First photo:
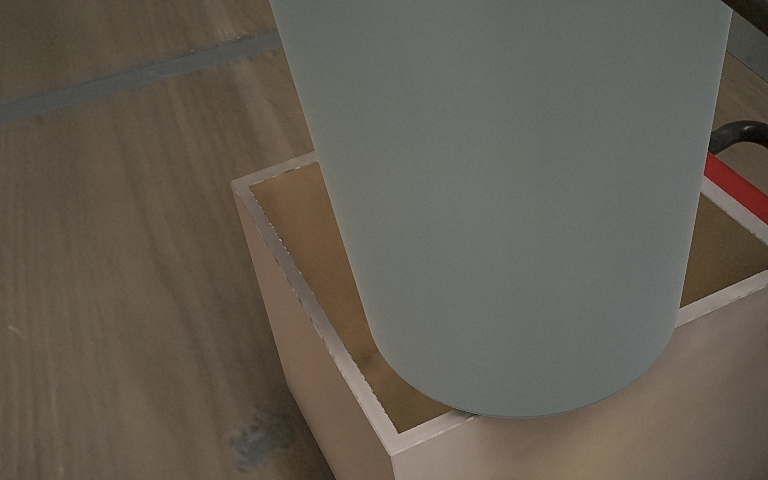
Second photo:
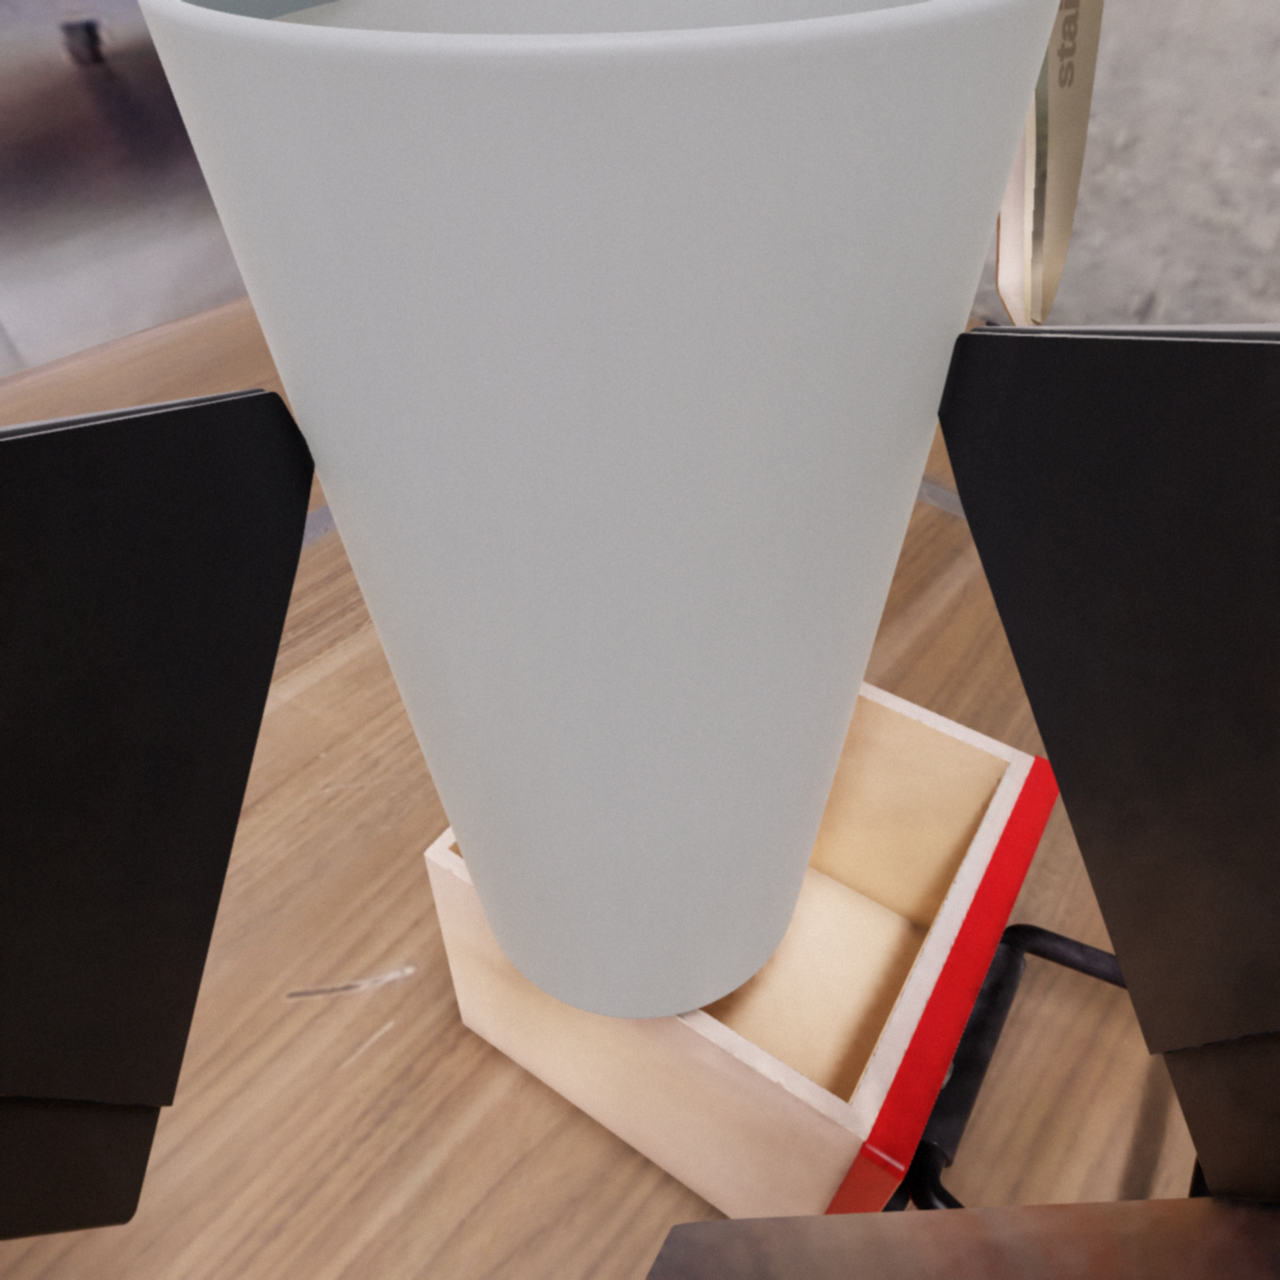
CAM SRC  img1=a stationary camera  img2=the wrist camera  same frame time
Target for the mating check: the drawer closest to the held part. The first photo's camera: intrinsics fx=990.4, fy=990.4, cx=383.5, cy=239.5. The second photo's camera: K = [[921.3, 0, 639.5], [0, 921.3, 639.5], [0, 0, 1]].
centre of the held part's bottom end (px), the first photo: (519, 296)
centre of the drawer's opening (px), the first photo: (491, 220)
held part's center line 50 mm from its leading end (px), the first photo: (508, 127)
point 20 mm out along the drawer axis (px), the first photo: (487, 159)
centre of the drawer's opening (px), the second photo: (744, 803)
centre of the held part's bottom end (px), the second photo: (639, 866)
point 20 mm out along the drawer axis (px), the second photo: (753, 751)
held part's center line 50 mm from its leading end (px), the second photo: (634, 723)
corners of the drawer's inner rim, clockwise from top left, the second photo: (676, 611), (1011, 763), (850, 1107), (446, 848)
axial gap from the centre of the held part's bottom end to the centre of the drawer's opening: 3.9 mm
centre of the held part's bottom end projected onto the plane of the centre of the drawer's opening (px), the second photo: (639, 875)
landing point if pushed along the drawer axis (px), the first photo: (519, 307)
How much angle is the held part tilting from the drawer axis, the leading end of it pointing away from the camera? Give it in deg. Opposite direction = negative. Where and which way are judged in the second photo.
1
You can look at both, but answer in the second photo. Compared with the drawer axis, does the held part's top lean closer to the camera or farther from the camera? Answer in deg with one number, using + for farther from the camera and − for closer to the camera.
-1
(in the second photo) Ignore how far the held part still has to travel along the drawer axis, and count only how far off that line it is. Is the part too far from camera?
No
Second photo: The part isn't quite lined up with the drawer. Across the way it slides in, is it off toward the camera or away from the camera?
toward
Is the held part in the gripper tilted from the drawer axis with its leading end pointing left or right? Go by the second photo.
right
